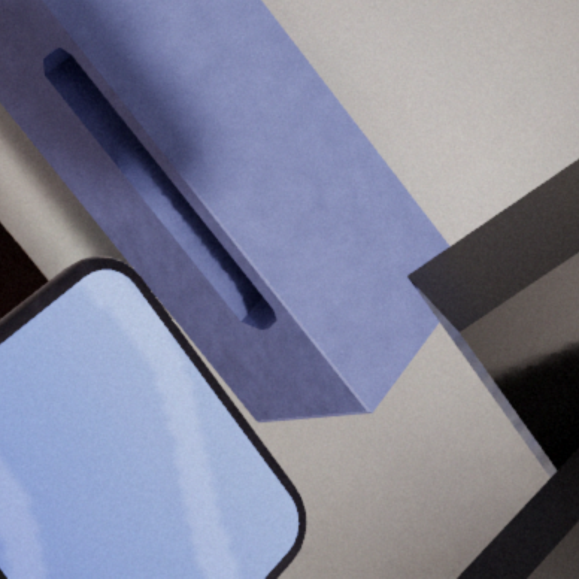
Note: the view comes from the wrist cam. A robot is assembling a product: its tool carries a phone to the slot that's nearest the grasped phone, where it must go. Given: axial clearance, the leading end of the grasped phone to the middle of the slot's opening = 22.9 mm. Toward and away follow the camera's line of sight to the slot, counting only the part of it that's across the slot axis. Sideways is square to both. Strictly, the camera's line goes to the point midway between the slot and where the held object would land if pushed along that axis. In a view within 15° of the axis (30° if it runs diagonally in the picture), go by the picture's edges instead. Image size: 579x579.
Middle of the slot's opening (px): (159, 193)
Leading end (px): (215, 382)
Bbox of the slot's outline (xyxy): [36, 41, 284, 331]
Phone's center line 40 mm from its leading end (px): (58, 528)
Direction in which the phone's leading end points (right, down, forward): [0.71, -0.53, 0.46]
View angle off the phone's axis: 69 deg
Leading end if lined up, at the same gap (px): (86, 260)
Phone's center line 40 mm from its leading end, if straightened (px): (74, 541)
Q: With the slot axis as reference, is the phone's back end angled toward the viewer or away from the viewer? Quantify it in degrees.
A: Away, 4 deg
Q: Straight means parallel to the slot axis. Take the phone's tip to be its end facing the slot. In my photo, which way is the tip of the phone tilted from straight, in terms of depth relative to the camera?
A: Toward the camera
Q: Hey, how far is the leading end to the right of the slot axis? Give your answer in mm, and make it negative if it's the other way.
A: +34.7
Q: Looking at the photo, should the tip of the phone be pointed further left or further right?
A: It should be pointed further left.
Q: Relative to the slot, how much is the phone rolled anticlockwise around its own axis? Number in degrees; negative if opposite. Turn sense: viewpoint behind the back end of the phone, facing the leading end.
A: +1
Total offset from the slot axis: 34.8 mm
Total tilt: 6 deg
